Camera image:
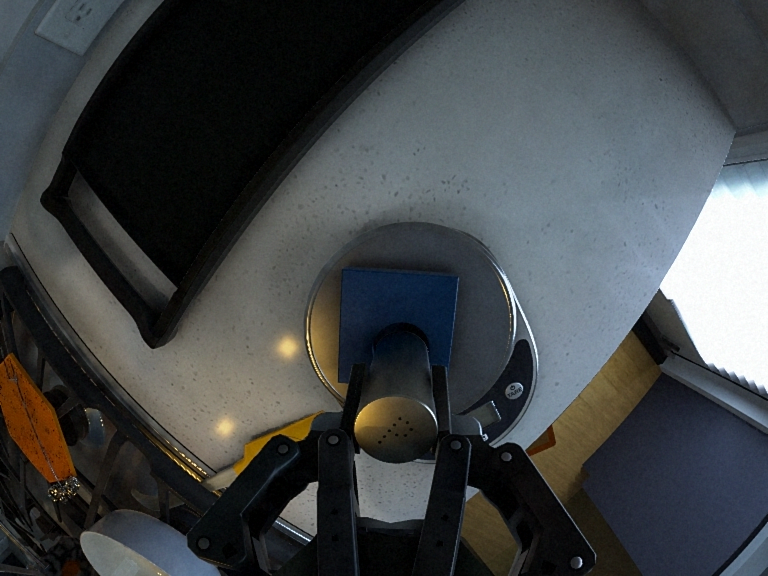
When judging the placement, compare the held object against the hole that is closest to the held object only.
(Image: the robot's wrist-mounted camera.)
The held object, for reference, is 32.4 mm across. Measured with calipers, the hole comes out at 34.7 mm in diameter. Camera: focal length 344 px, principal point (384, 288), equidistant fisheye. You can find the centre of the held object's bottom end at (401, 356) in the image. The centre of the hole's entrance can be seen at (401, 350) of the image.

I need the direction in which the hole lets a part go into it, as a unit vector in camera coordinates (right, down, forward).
[0.02, -0.15, 0.99]
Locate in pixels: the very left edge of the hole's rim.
(372, 352)
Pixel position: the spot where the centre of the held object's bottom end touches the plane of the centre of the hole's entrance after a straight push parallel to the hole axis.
(401, 354)
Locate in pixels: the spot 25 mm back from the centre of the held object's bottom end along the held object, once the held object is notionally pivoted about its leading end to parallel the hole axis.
(402, 373)
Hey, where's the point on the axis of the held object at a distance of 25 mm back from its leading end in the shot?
(400, 373)
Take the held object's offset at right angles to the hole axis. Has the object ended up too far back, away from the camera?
Yes
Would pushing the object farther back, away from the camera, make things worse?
Yes
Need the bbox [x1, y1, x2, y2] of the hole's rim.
[372, 322, 429, 376]
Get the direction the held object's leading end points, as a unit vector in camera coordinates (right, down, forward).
[0.07, -0.16, 0.98]
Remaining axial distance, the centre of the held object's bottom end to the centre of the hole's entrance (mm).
4.5 mm
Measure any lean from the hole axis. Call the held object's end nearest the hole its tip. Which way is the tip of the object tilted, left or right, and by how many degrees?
Right, 3.4 degrees
